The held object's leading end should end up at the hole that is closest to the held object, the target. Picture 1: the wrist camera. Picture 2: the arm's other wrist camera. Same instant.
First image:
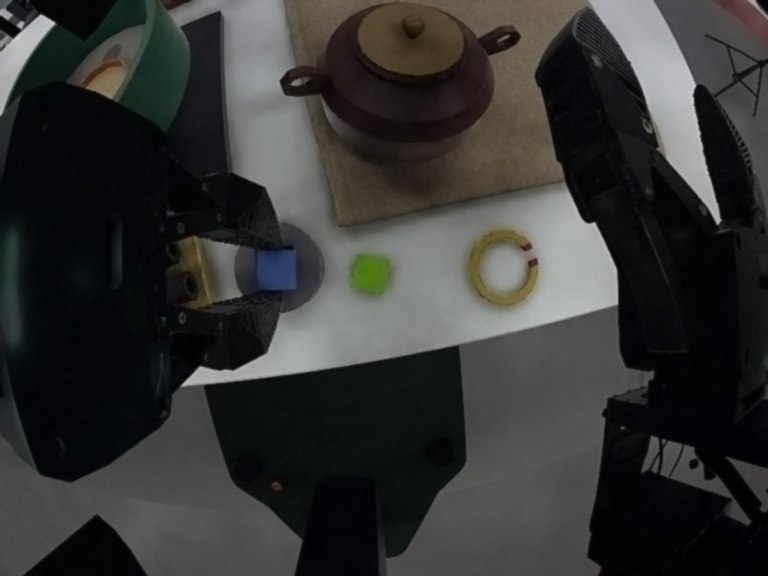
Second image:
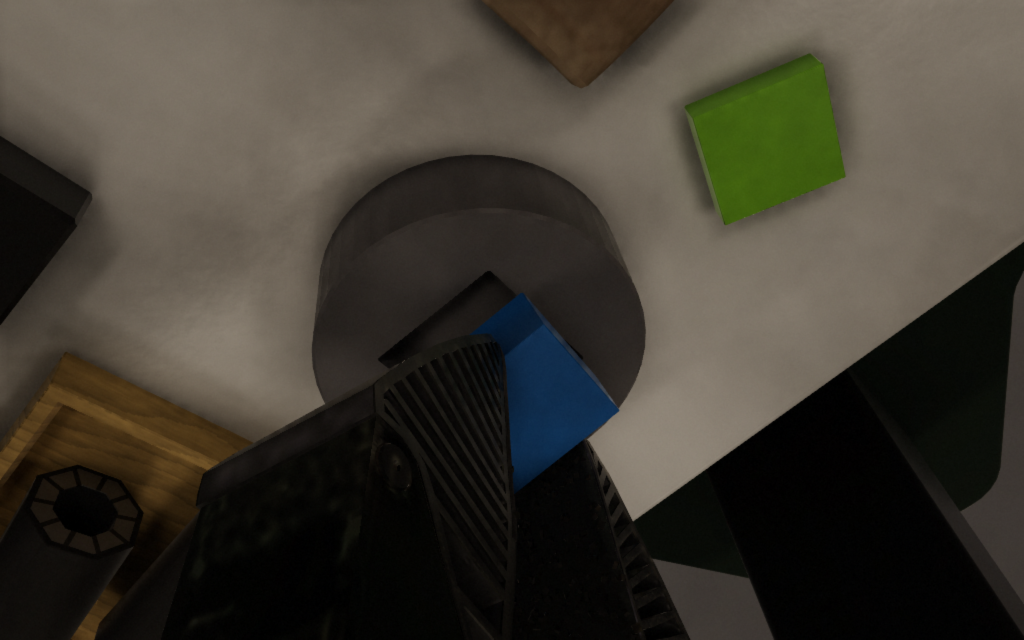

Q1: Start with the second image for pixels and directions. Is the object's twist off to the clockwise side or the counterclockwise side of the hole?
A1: clockwise
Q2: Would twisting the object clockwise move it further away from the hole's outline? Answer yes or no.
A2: Yes
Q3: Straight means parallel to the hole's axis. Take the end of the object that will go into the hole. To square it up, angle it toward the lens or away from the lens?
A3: Toward the lens
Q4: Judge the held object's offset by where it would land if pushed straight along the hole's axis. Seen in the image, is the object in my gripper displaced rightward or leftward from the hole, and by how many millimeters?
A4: Rightward, 3.9 mm
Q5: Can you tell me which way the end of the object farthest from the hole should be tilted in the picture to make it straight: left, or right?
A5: Left
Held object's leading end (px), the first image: (277, 270)
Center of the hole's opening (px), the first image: (275, 267)
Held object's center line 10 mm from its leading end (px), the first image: (276, 270)
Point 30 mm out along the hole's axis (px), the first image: (261, 267)
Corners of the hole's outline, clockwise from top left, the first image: (254, 250), (292, 245), (297, 285), (259, 290)
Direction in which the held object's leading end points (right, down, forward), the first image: [-0.25, -0.05, 0.97]
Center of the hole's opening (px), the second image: (482, 358)
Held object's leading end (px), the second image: (507, 377)
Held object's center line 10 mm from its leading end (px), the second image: (524, 408)
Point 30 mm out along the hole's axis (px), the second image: (499, 474)
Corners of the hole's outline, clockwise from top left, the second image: (376, 359), (489, 269), (584, 357), (476, 436)
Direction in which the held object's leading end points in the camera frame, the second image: [-0.28, -0.46, 0.84]
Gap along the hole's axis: 6.8 mm
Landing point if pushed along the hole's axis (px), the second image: (503, 354)
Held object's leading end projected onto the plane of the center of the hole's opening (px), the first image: (280, 270)
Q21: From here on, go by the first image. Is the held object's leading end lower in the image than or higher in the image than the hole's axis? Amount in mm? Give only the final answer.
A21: Lower, 1.5 mm
